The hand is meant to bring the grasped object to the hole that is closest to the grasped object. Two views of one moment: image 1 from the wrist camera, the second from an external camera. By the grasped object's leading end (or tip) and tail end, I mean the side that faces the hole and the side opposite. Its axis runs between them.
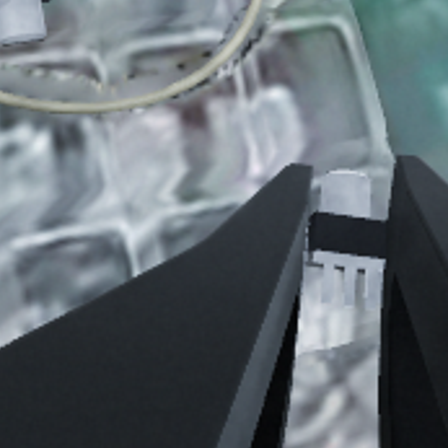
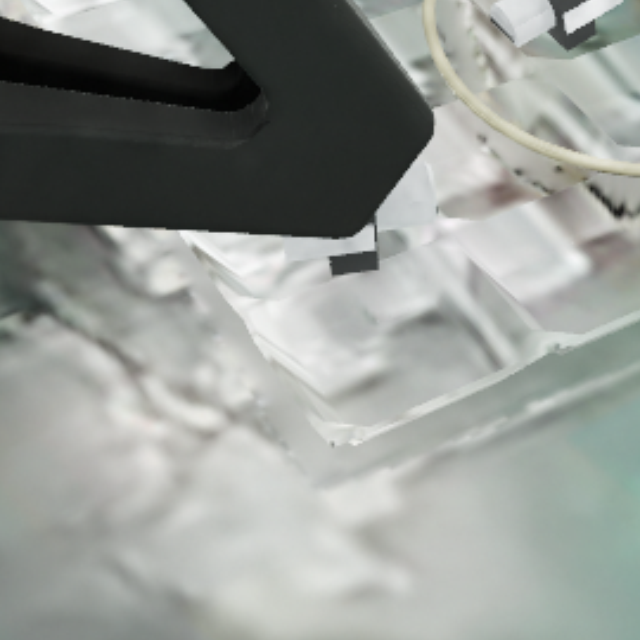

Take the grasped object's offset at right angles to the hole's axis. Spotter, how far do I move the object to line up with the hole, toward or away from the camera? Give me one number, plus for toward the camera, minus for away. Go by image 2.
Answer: +5 mm

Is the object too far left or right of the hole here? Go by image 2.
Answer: left
